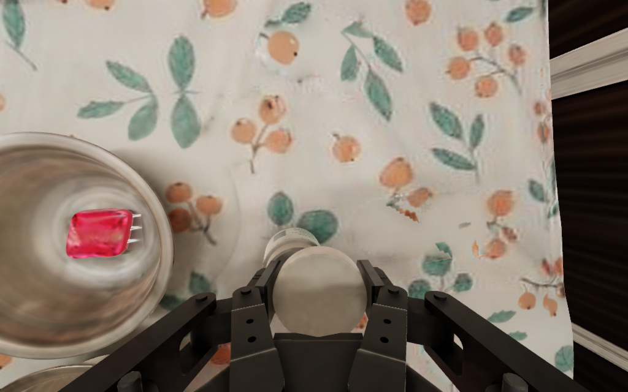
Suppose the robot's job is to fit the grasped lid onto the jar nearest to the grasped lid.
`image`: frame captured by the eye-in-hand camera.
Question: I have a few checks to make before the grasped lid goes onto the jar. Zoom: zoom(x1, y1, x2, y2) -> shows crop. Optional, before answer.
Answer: zoom(230, 200, 420, 390)
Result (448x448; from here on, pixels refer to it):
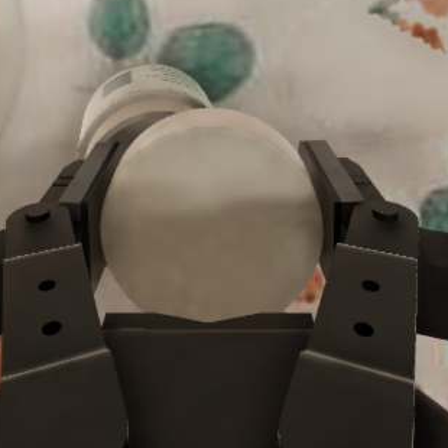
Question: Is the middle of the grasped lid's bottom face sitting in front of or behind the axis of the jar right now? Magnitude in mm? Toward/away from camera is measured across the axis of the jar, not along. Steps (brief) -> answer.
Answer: Leading end at [211, 206], jar at [158, 184]
Gap along the axis ≈ 19.4 mm
Pushed straight on, it lands at [199, 172]
Its miss has a component of 0.2 px toward the viewer
Scale that way ≈ 3.34 px/mm
Offset = 0.2 / 3.34 = 0.1 mm
So: In front, 0.1 mm
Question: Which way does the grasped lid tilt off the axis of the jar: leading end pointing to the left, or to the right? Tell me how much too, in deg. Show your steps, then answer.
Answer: Leading end at [211, 206]
10 mm back along its center line: [210, 228]
If it were straight, that would be at [218, 227]
The difference has a component of 7.7 px to the left
At about 4.34 px/mm, that's 7.7 / 4.34 = 1.8 mm
Its tail end leans asin(1.8 / 10) = 10° that way, so its leading end points to the right
So: Right, 10°
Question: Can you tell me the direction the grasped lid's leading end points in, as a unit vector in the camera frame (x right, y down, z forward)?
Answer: [0.03, -0.12, 0.99]
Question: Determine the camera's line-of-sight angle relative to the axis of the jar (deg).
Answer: 26°
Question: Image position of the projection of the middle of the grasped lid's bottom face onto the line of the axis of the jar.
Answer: [163, 220]
